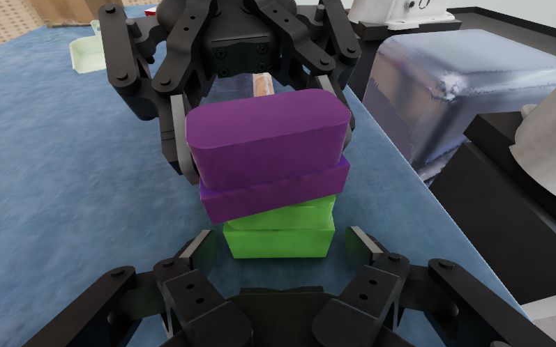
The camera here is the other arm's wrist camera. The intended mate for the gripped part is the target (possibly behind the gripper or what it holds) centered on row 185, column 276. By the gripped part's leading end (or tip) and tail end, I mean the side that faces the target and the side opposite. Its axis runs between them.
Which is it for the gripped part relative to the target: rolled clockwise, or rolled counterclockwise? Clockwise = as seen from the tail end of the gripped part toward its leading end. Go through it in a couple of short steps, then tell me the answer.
Across its leading end, its midline runs from x=210, y=198 to x=329, y=172
Matched to the target, that would run from x=211, y=185 to x=334, y=183
So it's rolled about 16° counterclockwise
So: Counterclockwise
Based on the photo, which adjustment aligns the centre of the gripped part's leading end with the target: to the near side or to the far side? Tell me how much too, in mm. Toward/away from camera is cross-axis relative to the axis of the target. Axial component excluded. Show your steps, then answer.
Leading end at x=272, y=184, target at x=276, y=185
Gap along the axis ≈ 2.8 mm
Pushed straight on, it lands at x=273, y=188
Its miss has a component of 2.9 px to the near side
Scale that way ≈ 1.43 px/mm
Offset = 2.9 / 1.43 = 2.0 mm
So: Far side, 2.0 mm
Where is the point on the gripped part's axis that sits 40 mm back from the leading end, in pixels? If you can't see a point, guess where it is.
x=268, y=115
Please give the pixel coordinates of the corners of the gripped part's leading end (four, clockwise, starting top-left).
x=208, y=176, x=318, y=153, x=343, y=193, x=212, y=225
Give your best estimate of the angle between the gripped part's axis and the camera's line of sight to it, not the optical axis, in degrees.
42 degrees
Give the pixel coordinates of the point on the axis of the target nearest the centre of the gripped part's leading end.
x=276, y=181
